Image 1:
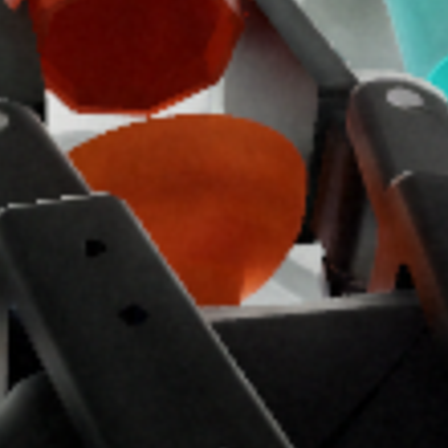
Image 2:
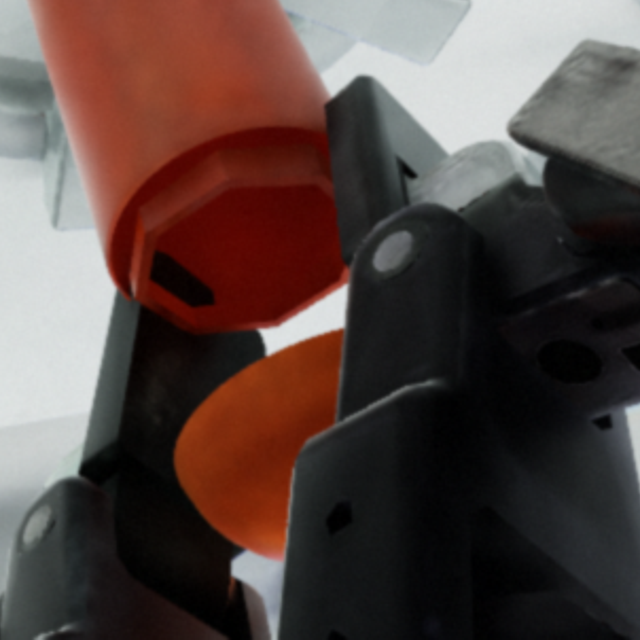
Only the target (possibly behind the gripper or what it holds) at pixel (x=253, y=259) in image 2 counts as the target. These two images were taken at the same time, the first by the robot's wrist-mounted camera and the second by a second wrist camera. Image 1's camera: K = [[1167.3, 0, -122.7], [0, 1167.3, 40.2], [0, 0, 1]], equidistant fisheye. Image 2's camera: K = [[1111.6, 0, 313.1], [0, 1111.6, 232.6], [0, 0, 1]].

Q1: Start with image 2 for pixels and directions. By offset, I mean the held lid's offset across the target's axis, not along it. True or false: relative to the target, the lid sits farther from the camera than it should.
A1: True
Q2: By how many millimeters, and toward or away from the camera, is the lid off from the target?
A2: 2.8 mm away from the camera.
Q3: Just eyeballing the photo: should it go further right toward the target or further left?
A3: It should go further left.
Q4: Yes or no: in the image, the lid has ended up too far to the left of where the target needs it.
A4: No
